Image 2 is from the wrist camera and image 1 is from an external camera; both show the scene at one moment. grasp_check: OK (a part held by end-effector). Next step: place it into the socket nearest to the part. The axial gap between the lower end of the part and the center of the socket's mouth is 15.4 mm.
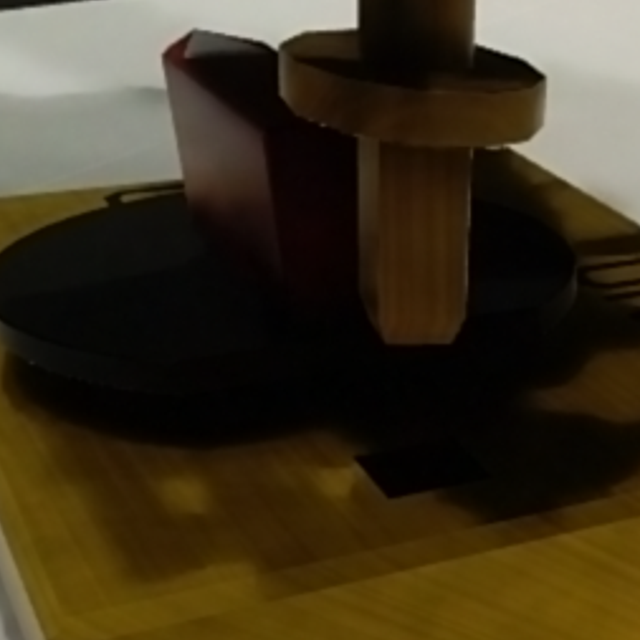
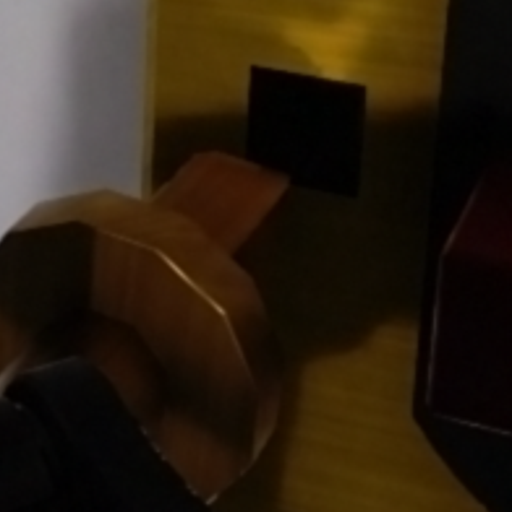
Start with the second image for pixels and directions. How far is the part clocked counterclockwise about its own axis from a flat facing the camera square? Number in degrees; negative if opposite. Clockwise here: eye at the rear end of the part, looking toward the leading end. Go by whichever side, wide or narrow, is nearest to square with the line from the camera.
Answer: 27
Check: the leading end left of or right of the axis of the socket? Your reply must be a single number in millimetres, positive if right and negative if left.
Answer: 0
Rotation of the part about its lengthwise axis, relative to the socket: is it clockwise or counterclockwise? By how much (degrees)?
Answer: clockwise, 6°
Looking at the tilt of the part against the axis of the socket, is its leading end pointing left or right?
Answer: right
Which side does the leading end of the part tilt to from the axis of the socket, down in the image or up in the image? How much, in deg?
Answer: up, 6°
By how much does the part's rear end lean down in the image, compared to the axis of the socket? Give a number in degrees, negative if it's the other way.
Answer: 6
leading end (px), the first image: (411, 332)
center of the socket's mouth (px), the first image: (422, 467)
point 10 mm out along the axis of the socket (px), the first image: (413, 381)
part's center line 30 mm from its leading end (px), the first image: (416, 24)
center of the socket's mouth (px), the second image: (304, 131)
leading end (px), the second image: (248, 195)
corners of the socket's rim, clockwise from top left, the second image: (255, 71), (360, 90), (353, 192), (250, 170)
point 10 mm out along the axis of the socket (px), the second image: (270, 170)
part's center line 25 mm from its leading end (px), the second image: (116, 356)
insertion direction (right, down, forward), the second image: [0.38, -0.22, 0.90]
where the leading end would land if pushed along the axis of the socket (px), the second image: (302, 133)
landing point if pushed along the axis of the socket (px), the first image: (425, 467)
